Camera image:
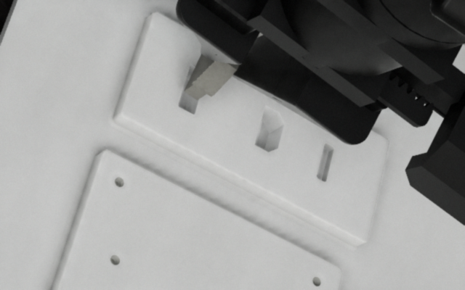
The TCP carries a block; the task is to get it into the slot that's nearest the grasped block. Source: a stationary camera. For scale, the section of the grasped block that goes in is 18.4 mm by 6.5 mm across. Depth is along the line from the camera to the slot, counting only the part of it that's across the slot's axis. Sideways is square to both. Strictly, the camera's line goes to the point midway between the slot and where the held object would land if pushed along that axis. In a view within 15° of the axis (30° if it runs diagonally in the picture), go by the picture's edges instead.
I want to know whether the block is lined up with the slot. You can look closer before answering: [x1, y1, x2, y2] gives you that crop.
[130, 20, 260, 150]
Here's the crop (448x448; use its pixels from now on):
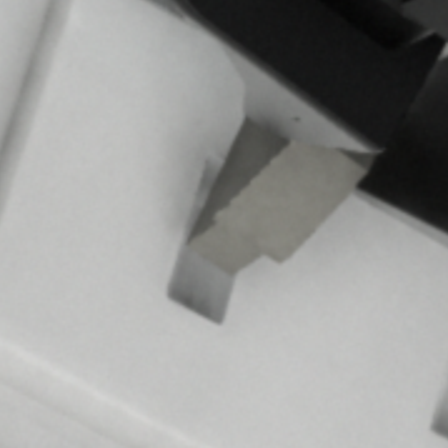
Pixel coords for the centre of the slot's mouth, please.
(215, 239)
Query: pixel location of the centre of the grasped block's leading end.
(237, 198)
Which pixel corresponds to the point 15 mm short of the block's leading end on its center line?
(303, 151)
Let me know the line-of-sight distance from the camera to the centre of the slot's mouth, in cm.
62.4 cm
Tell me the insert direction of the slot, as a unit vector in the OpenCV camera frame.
[-0.51, 0.32, 0.80]
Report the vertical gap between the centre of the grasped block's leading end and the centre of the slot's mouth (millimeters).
4.4 mm
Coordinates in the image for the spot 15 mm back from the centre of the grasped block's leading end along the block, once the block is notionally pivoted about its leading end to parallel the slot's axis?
(304, 150)
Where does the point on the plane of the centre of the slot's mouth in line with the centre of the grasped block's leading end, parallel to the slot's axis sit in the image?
(218, 211)
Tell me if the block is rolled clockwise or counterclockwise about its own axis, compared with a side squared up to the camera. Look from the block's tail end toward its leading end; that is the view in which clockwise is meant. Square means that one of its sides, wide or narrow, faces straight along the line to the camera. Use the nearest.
counterclockwise
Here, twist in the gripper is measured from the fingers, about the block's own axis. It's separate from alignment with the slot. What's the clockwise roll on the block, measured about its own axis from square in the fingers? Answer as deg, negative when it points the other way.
-1.5
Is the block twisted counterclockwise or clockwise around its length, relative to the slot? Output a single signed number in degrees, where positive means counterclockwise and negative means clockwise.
-7.1
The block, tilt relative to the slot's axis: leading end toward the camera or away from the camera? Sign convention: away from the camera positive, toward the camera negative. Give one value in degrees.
+0.6
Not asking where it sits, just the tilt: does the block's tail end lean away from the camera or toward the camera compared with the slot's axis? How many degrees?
toward, 0.6°
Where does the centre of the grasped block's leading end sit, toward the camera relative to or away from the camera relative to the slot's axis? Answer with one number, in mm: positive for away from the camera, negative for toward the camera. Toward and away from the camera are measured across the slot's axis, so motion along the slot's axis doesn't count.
+2.5
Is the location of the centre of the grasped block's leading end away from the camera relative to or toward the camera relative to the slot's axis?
away
